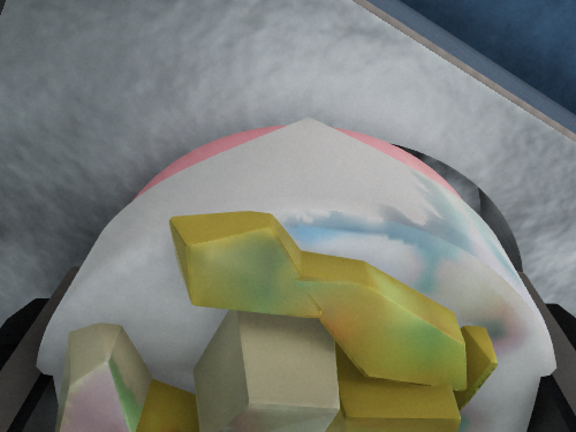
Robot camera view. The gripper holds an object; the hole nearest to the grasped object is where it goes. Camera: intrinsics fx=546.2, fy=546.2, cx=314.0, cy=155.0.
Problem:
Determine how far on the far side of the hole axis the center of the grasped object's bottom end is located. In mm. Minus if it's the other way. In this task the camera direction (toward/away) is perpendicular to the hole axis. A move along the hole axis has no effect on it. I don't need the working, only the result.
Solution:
-6
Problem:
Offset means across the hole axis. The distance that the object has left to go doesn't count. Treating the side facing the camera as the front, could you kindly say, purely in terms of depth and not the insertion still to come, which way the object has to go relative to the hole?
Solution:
Toward the back
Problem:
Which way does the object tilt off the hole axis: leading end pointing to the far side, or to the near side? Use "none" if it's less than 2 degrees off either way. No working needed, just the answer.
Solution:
none
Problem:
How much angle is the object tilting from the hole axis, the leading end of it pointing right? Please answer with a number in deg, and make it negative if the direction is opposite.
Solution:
0
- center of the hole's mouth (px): (332, 311)
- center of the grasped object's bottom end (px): (299, 292)
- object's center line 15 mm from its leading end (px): (299, 355)
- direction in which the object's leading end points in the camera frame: [-0.02, -0.43, 0.90]
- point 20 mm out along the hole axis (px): (340, 400)
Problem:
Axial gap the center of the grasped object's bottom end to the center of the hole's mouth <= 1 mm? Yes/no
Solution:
yes
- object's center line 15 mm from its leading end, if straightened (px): (299, 356)
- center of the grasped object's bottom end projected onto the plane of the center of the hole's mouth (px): (299, 289)
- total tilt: 1 degree
